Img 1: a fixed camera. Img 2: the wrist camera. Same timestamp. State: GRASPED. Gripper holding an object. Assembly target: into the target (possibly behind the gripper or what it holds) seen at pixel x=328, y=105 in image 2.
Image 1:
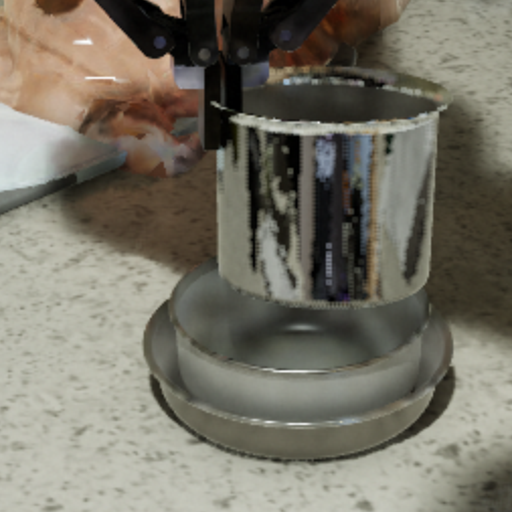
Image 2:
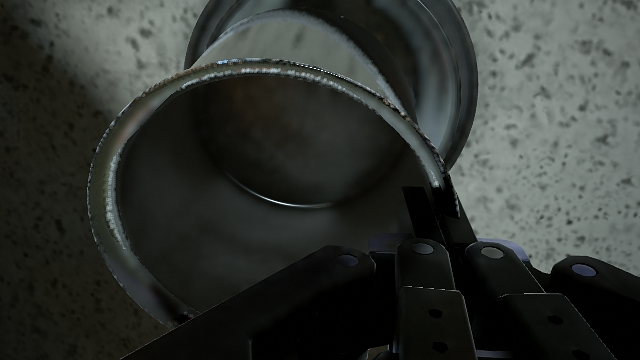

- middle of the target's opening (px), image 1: x=299, y=302
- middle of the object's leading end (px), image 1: x=323, y=276
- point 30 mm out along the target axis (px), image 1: x=300, y=240
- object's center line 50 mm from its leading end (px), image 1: x=326, y=163
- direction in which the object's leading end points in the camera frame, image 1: [-0.02, 0.98, 0.21]
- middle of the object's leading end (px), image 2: x=301, y=117
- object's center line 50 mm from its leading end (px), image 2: x=285, y=181
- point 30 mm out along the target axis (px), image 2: x=327, y=124
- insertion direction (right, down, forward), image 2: [0.03, -0.36, 0.93]
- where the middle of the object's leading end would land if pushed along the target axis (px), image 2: x=302, y=111
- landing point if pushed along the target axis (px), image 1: x=323, y=297

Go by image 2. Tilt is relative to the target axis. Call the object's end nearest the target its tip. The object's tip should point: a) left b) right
a

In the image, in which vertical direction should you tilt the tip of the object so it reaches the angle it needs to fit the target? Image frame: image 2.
Down

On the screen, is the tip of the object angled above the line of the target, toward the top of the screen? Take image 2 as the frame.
Yes

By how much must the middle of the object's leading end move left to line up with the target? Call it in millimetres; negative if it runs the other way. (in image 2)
-10.9

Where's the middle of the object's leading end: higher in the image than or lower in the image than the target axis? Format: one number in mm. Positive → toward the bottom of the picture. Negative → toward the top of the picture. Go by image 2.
2.6

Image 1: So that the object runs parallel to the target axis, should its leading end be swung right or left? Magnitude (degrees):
0°
